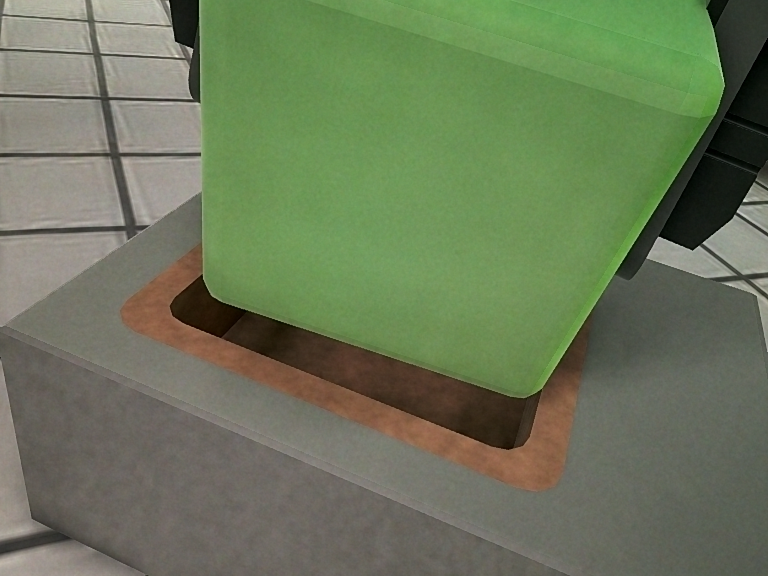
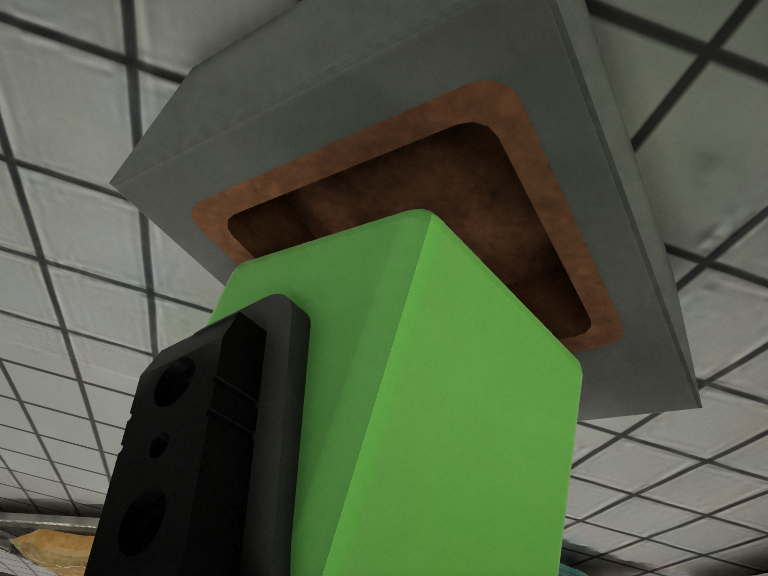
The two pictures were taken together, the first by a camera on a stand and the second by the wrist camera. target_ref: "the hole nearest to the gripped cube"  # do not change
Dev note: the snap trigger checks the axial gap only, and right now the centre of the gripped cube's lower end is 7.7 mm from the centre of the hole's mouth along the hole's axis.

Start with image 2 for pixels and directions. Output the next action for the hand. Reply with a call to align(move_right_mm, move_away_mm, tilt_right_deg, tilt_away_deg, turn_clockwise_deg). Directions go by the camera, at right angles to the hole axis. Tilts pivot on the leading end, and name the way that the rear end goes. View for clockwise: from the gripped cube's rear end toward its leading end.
align(0.1, 0.3, 6, -10, 8)
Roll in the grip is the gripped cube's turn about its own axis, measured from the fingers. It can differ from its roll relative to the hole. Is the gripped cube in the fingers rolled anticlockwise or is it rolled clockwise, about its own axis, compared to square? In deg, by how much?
8 degrees anticlockwise
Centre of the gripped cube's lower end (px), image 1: (402, 246)
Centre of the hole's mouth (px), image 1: (395, 285)
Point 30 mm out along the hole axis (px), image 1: (434, 118)
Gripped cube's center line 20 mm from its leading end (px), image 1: (431, 147)
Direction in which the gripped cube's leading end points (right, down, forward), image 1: [-0.18, 0.66, 0.72]
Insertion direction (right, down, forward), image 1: [-0.18, 0.80, 0.57]
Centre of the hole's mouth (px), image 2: (413, 278)
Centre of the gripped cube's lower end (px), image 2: (407, 308)
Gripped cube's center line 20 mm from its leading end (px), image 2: (377, 409)
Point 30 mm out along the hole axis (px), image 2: (389, 417)
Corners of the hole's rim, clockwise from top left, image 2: (217, 221), (485, 112), (597, 332), (371, 373)
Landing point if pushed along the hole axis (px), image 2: (413, 277)
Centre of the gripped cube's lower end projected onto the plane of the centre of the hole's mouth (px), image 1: (394, 284)
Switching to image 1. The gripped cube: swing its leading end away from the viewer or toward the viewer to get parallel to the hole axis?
Toward
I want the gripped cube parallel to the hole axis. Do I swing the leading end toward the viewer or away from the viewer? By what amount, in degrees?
12 degrees toward
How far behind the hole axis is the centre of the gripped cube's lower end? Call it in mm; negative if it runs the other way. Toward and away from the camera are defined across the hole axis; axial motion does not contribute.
0.1
